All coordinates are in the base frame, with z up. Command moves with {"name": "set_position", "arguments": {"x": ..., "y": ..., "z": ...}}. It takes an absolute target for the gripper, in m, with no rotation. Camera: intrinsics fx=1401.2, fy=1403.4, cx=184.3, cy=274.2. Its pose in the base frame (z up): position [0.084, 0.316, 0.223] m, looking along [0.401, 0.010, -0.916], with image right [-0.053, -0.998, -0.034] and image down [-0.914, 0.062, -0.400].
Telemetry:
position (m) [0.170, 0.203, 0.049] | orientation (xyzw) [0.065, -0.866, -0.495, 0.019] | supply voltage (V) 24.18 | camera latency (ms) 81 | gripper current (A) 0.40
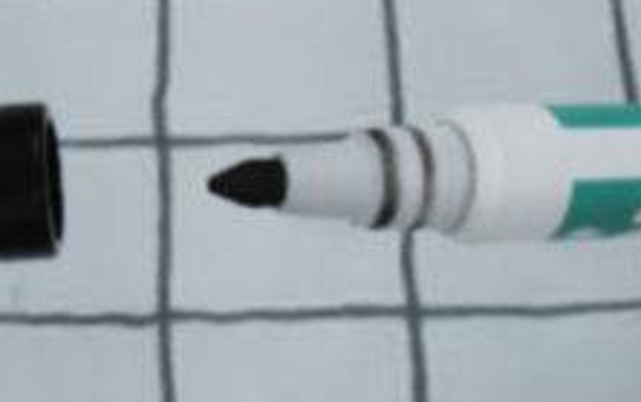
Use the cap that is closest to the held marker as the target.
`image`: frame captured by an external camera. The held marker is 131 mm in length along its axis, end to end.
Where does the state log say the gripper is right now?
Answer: [0.170, 0.203, 0.049]
